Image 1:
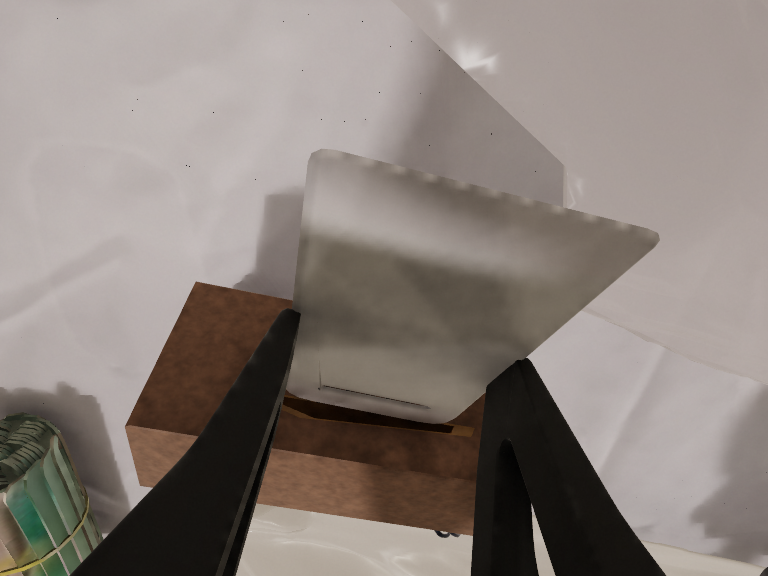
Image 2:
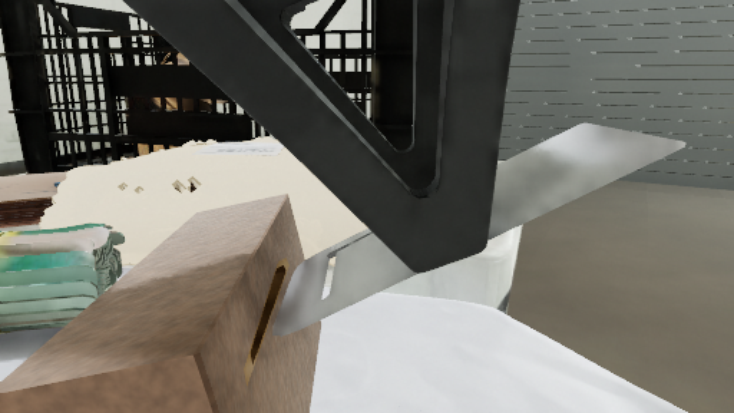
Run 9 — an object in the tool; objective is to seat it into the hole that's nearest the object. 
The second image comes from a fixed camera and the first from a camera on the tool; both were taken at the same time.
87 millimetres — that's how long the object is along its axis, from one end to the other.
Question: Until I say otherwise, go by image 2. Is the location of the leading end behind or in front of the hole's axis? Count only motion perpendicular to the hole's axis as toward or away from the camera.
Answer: behind
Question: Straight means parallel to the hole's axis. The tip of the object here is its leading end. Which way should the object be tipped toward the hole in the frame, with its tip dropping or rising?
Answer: rising
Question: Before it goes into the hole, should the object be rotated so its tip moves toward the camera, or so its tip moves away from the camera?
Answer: It should be rotated so its tip moves toward the camera.
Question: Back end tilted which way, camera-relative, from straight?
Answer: Toward the camera.
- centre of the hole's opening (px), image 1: (368, 419)
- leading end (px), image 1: (365, 411)
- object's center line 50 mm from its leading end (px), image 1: (415, 329)
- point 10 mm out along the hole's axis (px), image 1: (376, 398)
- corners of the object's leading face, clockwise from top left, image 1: (298, 396), (430, 422), (430, 425), (297, 399)
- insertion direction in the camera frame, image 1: [-0.21, 0.70, 0.68]
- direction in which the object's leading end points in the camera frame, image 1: [-0.21, 0.49, 0.84]
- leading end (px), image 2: (282, 297)
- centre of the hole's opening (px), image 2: (270, 300)
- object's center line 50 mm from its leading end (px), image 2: (474, 204)
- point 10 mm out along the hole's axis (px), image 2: (311, 291)
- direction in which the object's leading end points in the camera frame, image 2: [-0.89, 0.44, 0.11]
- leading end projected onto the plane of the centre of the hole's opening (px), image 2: (271, 299)
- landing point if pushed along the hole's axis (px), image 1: (363, 416)
